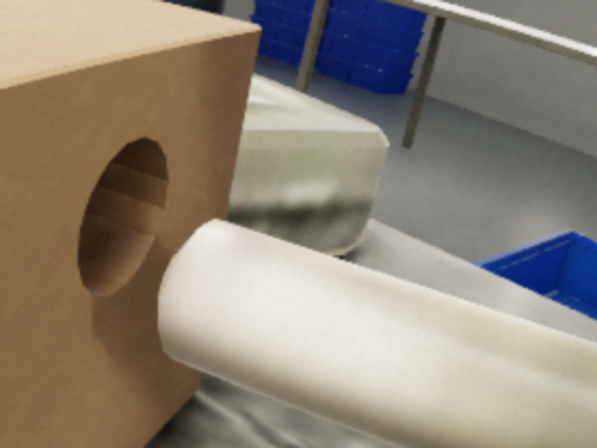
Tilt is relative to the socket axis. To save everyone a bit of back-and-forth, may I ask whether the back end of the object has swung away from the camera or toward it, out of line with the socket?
Toward
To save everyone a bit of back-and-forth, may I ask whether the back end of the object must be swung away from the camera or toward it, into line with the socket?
Away
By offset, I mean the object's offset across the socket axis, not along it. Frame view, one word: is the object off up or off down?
down
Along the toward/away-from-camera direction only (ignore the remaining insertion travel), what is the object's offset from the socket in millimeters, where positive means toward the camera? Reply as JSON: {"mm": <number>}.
{"mm": 0.9}
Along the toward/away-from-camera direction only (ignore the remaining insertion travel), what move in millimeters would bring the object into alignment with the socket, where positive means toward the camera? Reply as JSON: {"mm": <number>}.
{"mm": -0.9}
